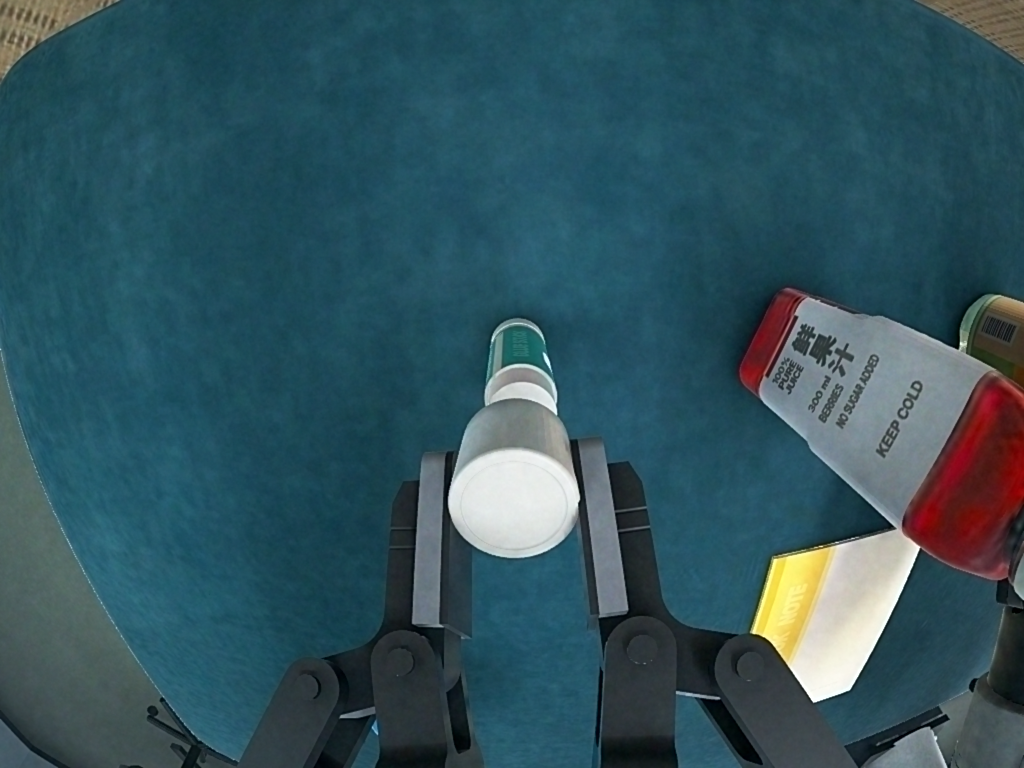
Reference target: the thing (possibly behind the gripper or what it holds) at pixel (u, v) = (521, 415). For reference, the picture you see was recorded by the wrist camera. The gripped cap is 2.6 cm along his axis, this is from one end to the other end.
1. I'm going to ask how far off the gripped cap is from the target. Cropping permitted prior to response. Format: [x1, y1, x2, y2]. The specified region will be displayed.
[360, 310, 620, 570]
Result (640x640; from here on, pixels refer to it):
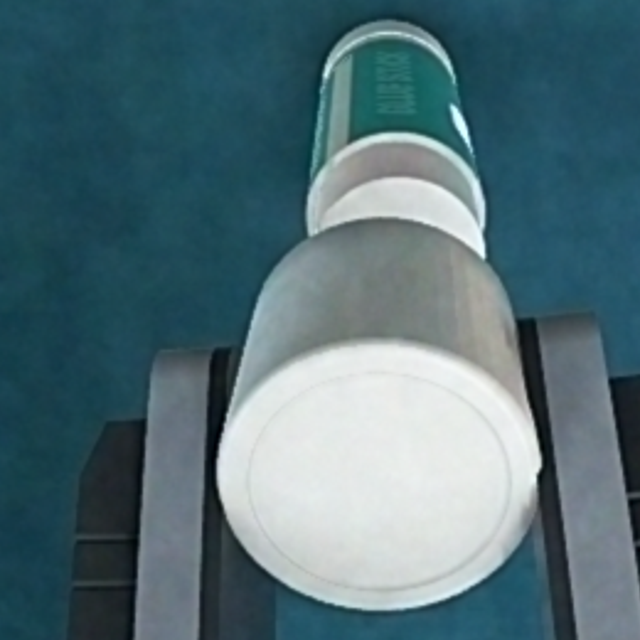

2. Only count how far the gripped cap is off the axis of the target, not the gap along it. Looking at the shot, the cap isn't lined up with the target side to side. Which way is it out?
Left

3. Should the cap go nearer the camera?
No

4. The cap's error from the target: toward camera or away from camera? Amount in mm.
Toward camera, 7.7 mm.

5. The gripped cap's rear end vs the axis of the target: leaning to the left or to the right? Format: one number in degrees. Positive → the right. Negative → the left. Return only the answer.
-1.1
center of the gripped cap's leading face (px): (383, 339)
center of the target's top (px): (398, 259)
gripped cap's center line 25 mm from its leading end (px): (379, 481)
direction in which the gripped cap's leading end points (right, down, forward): [0.02, -0.32, 0.95]
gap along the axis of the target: 36.5 mm
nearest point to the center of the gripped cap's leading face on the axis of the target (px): (404, 407)
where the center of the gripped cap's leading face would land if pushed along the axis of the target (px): (381, 203)
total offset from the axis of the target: 7.9 mm
